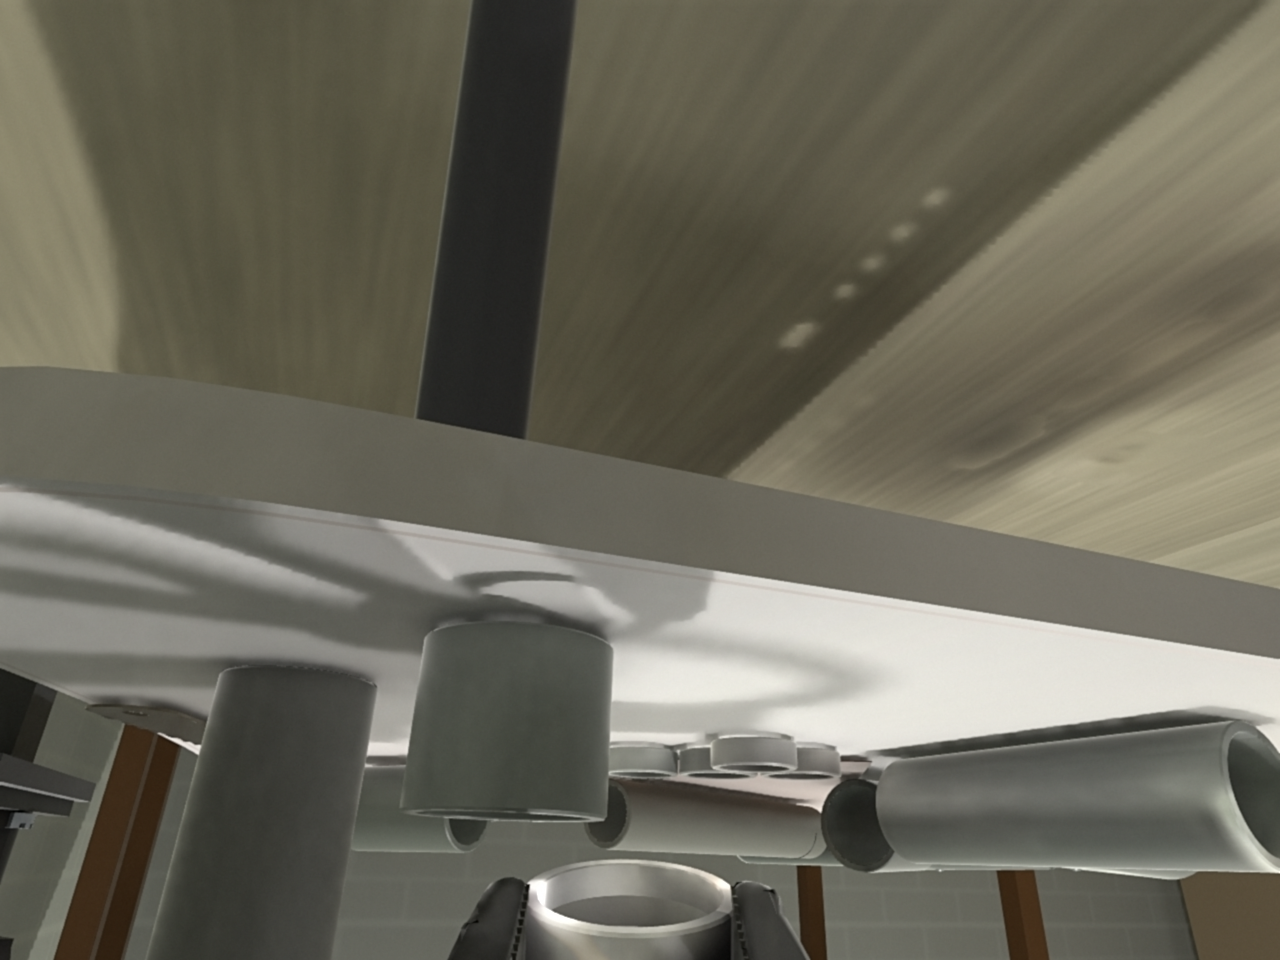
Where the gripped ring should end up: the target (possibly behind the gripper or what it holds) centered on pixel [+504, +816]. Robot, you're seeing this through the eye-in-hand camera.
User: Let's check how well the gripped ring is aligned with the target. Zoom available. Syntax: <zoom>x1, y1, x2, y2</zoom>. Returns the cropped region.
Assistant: <zoom>190, 180, 970, 960</zoom>
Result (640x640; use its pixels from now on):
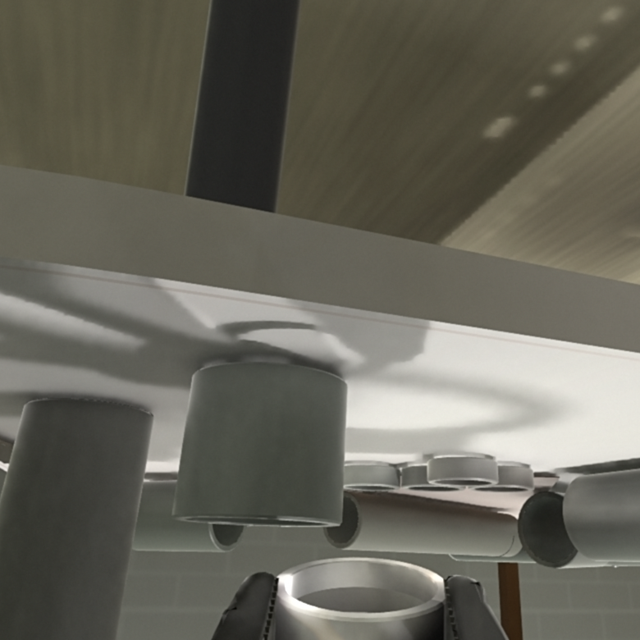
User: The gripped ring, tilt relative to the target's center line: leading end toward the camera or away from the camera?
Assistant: toward
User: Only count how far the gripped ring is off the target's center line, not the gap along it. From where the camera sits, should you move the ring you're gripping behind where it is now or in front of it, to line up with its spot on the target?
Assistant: Behind
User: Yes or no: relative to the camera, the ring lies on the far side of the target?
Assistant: No
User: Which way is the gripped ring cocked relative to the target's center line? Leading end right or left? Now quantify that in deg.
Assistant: 1 degree left
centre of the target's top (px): (257, 522)
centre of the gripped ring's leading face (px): (361, 583)
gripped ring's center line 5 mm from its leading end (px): (360, 620)
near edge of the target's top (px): (251, 517)
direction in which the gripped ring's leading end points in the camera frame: [0.03, -0.98, 0.18]
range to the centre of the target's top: 11.0 cm
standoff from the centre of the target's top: 7.9 mm
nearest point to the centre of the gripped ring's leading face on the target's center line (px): (252, 579)
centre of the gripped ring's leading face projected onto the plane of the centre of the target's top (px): (362, 524)
